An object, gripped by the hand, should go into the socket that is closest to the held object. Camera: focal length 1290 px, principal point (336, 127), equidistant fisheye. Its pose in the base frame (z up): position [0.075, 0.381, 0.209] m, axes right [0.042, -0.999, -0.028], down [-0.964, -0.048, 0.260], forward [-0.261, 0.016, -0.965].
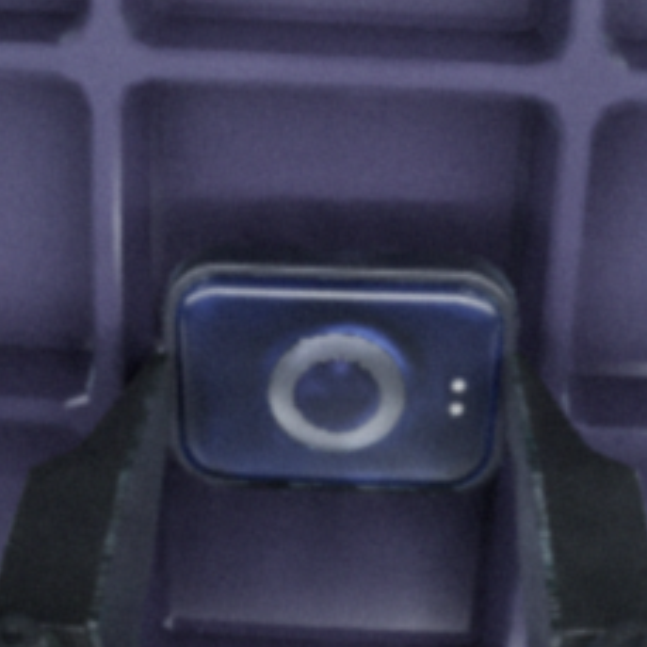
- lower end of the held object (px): (339, 360)
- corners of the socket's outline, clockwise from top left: (116, 76), (567, 97), (533, 431), (120, 410)
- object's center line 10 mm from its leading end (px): (336, 394)
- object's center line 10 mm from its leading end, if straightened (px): (337, 390)
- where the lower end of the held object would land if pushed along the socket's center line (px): (340, 335)
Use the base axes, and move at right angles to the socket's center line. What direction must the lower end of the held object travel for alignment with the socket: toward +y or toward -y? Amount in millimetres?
1.6 mm +y
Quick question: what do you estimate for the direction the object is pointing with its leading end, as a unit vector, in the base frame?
[0.06, 0.00, -1.00]
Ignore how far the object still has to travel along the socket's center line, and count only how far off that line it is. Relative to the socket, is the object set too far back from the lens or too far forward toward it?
Too far back from the lens, 12.1 mm.
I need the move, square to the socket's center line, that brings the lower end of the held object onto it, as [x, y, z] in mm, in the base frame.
[12.2, 1.6, 0.0]
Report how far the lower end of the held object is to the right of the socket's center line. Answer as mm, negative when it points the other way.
1.9
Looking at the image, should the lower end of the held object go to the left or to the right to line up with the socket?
left
